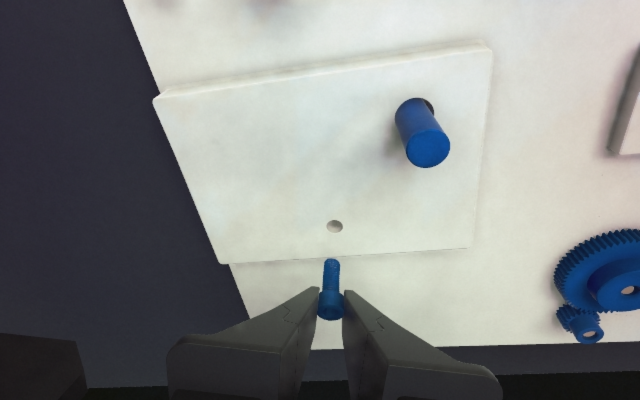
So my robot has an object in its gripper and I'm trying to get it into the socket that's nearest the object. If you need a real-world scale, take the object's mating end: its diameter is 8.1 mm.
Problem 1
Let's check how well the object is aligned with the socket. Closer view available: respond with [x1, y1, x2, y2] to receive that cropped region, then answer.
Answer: [270, 180, 400, 310]
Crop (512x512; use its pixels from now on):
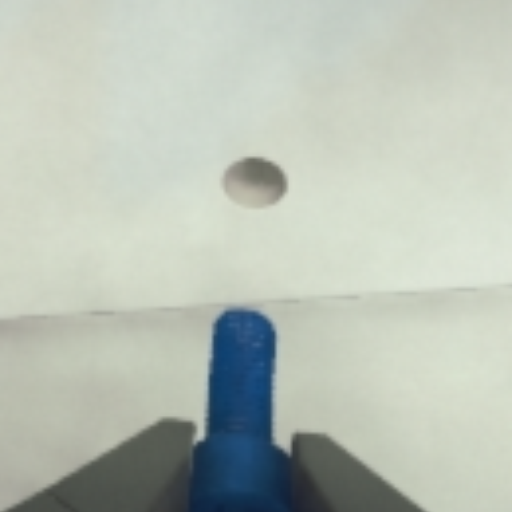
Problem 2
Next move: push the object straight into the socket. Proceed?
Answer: No. Swing the object's rear end 6° nearer to the camera, pivoting on its leading end. Shift the object 1.8 mm nearer to the camera. Then slide it straight in.
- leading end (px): (245, 329)
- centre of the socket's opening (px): (254, 184)
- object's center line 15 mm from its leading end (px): (241, 427)
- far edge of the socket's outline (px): (252, 209)
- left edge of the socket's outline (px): (222, 182)
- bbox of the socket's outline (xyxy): [222, 159, 285, 209]
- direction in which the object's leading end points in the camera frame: [0.06, -0.63, 0.78]
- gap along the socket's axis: 27.6 mm
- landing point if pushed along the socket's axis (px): (253, 194)
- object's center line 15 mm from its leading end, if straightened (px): (239, 419)
